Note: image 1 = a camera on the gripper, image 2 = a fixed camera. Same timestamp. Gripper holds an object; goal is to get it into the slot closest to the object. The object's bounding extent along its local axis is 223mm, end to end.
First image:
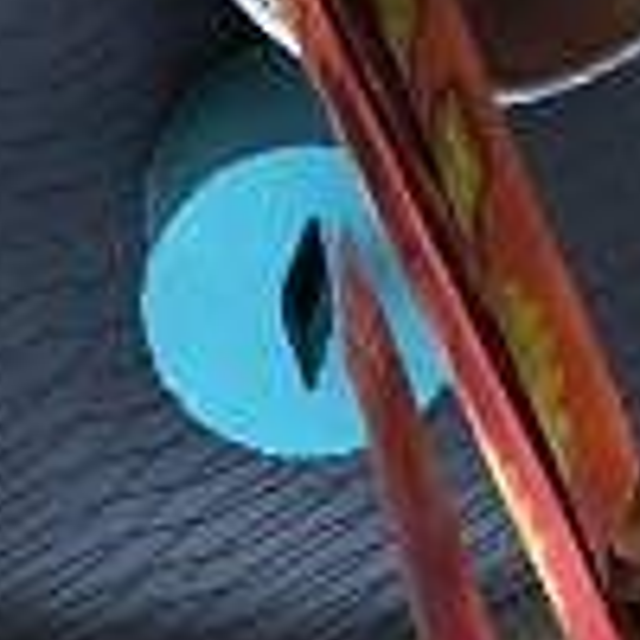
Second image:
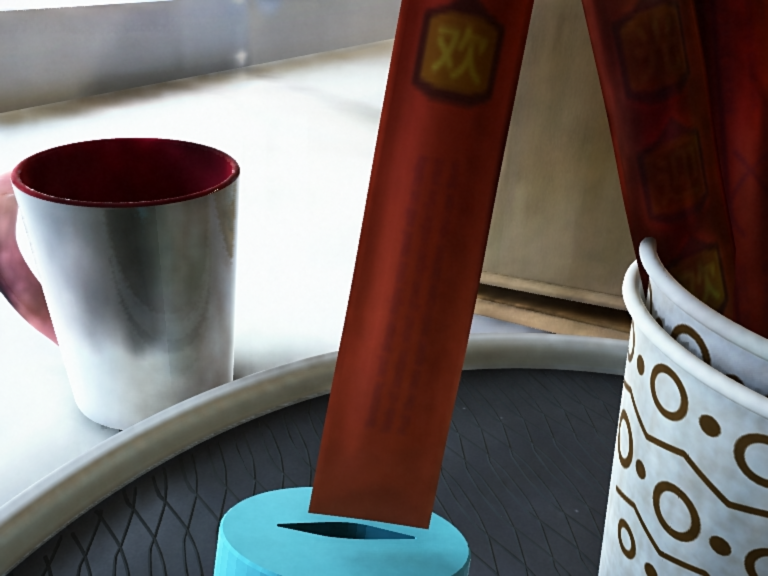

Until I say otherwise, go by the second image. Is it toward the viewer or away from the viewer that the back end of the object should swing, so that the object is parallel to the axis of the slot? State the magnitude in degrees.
2° away

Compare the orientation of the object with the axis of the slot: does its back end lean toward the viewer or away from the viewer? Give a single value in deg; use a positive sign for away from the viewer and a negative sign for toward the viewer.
-2

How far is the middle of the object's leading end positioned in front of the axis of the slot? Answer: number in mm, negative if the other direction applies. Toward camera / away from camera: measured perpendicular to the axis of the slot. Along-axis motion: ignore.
4.9

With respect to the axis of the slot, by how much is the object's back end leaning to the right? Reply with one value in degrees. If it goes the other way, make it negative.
3

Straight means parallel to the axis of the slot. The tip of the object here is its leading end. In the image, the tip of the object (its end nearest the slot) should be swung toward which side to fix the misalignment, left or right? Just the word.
right
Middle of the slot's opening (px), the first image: (307, 306)
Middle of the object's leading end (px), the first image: (341, 292)
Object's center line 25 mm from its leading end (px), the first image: (356, 341)
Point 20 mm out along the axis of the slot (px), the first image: (312, 351)
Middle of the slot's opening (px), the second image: (346, 530)
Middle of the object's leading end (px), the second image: (368, 520)
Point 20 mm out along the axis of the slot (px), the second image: (358, 439)
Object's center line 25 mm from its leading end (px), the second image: (390, 405)
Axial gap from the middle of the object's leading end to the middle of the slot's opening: 4.6 mm
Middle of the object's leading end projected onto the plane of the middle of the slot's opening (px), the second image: (366, 542)
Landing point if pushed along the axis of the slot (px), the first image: (340, 283)
